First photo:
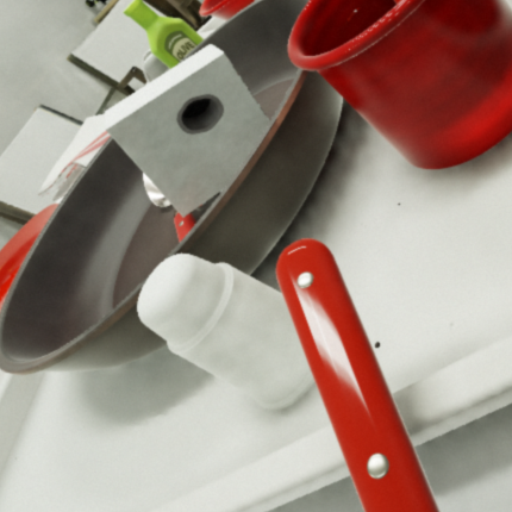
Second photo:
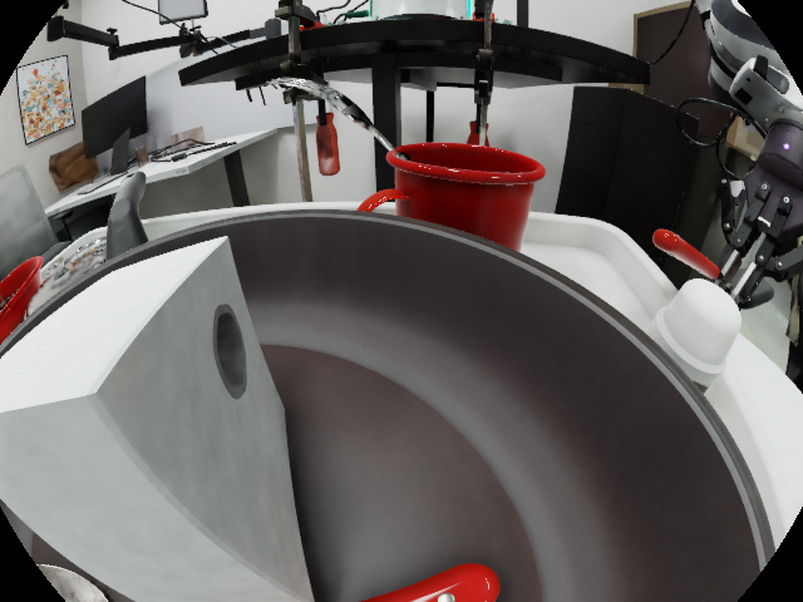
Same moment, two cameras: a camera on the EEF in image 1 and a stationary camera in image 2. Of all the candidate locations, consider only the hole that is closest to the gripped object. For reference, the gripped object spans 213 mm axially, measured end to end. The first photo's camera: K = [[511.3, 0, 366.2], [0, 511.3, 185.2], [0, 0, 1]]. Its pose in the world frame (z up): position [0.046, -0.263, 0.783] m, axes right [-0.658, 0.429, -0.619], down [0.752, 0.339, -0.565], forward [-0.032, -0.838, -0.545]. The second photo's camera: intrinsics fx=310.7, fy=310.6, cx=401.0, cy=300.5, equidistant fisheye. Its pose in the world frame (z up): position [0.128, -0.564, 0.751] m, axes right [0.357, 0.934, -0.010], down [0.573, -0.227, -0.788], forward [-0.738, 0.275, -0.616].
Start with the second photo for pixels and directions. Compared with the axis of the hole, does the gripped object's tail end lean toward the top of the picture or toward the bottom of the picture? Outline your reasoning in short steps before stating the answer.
Leading end at (659, 236)
50 mm back along its center line: (694, 258)
If it were straight, that would be at (687, 230)
The difference has a component of 29.5 px toward the bottom of the picture
At about 1.59 px/mm, that's 29.5 / 1.59 = 18.6 mm
Its tail end leans asin(18.6 / 50) = 22° that way, so its leading end points toward the top of the picture
=> Down
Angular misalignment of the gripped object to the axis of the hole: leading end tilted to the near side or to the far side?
Far side
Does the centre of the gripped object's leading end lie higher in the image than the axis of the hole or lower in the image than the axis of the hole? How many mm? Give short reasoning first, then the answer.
Leading end at (659, 236), hole at (231, 348)
Gap along the axis ≈ 189.8 mm
Pushed straight in, it lands at (229, 338)
Its miss has a component of 10.4 px toward the top of the picture
Scale that way ≈ 4.04 px/mm
Offset = 10.4 / 4.04 = 2.6 mm
=> Higher, 2.6 mm
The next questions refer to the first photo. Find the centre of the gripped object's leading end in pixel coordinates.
(296, 244)
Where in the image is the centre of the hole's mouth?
(200, 114)
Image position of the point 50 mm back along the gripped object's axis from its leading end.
(357, 396)
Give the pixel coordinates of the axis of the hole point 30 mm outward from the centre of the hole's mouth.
(208, 126)
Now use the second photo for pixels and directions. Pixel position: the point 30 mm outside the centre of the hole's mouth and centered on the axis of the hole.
(345, 321)
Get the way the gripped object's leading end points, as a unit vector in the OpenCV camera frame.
[-0.96, -0.15, -0.22]
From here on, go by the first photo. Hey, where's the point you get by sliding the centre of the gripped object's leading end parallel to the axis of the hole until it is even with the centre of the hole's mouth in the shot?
(199, 110)
